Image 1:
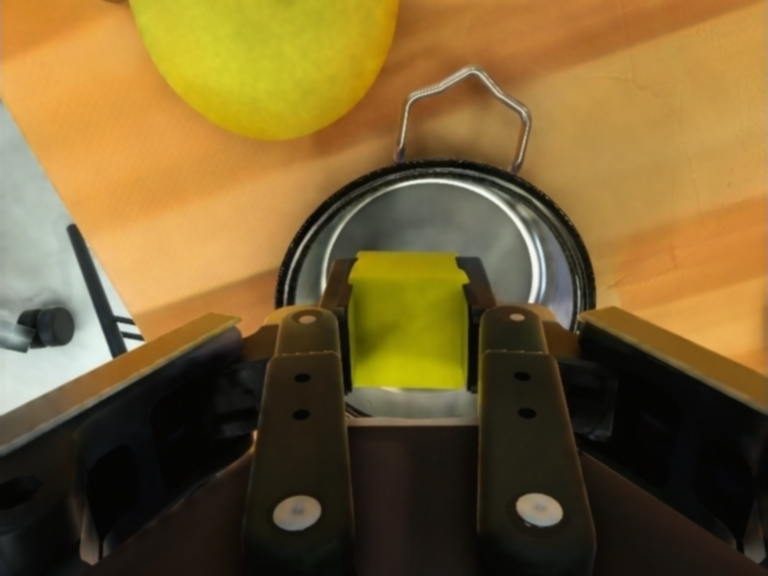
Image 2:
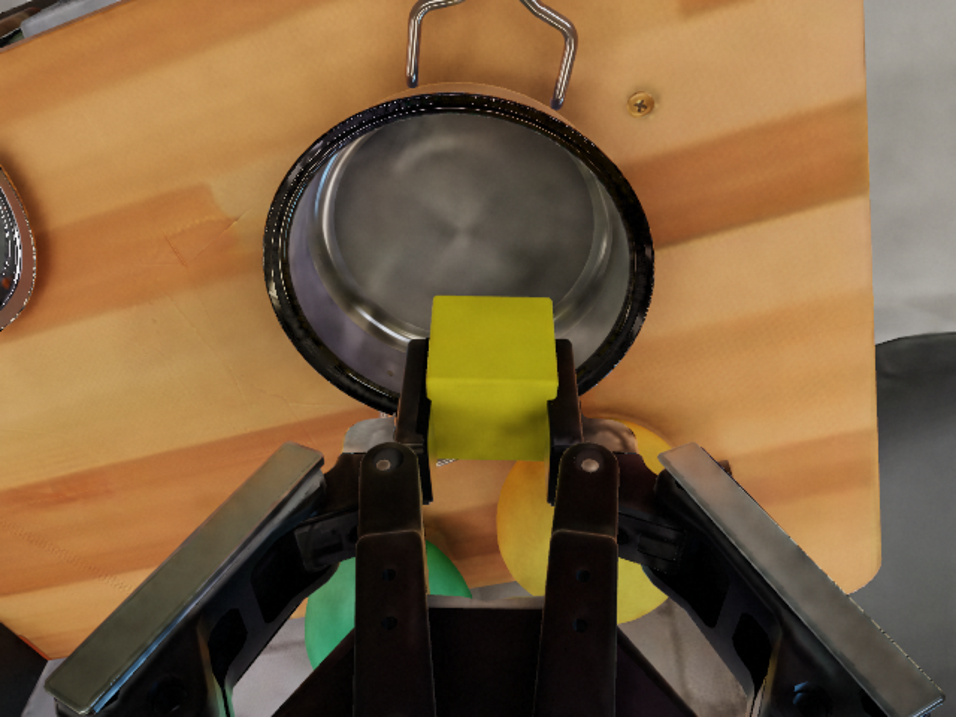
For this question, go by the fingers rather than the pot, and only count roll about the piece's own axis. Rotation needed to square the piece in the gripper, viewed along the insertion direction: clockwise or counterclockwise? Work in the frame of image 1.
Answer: Counterclockwise
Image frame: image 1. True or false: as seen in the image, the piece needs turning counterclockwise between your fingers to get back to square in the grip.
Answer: True
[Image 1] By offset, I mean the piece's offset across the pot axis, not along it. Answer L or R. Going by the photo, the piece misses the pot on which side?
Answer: L
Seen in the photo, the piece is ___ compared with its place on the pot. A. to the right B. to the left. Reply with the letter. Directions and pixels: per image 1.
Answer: B
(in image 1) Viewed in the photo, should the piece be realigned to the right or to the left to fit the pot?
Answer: Right
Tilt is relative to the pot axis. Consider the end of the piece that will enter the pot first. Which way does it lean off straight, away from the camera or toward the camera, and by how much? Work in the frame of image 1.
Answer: Away from the camera, 7°
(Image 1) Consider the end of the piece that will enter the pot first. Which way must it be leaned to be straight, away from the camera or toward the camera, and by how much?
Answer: Toward the camera, 7°
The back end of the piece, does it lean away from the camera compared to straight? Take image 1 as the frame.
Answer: No
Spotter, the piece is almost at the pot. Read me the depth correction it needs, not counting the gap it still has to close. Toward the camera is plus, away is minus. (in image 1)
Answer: -11 mm
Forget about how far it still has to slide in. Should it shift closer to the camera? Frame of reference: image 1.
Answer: No
